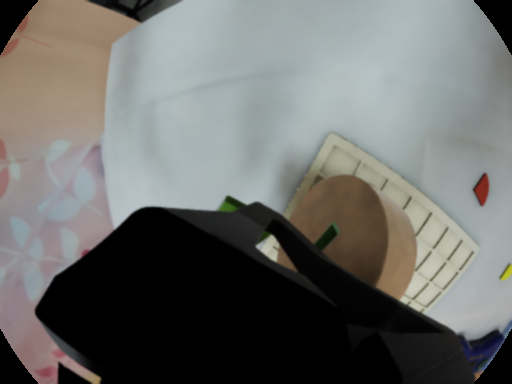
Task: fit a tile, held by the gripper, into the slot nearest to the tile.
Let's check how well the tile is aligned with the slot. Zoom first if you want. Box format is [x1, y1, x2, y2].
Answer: [230, 170, 350, 290]
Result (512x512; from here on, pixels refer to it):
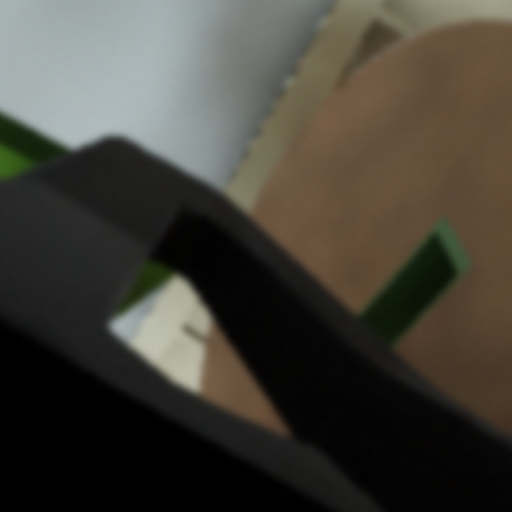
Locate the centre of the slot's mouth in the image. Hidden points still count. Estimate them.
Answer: [374, 331]
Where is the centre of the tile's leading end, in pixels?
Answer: [141, 288]
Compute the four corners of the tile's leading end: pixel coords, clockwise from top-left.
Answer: [84, 318], [213, 218], [212, 249], [79, 346]
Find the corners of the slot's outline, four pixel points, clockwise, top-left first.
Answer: [435, 230], [459, 273], [314, 422], [301, 378]
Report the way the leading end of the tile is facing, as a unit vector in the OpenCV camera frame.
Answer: [0.84, 0.45, 0.30]
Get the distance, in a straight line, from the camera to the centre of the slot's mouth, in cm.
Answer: 10.8 cm
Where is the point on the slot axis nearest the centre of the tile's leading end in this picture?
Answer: [150, 265]
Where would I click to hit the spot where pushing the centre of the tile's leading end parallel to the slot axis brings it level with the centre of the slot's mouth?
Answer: [366, 351]
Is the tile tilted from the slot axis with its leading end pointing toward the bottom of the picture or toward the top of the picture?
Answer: down
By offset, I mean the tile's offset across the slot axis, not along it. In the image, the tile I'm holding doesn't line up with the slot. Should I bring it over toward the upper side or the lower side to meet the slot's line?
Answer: upper
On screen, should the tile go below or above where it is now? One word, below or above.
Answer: above
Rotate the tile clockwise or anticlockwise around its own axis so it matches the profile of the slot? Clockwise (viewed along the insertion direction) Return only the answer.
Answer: anticlockwise
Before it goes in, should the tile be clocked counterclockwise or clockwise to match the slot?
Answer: counterclockwise
